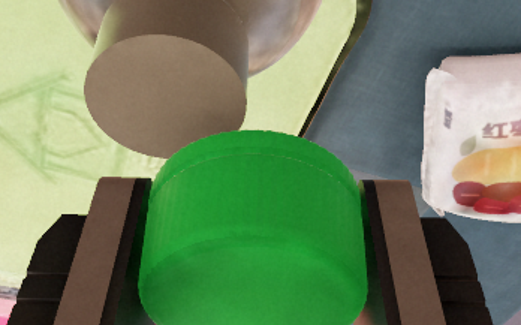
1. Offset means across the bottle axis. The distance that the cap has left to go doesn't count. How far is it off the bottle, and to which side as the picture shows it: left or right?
15 mm to the right
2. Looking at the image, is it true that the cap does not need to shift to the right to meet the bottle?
Yes
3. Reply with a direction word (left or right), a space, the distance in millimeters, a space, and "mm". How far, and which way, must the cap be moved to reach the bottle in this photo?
left 15 mm
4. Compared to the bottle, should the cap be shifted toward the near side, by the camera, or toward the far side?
Toward the near side, 3 mm.
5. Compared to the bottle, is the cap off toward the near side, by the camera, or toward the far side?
Toward the far side, 3 mm.
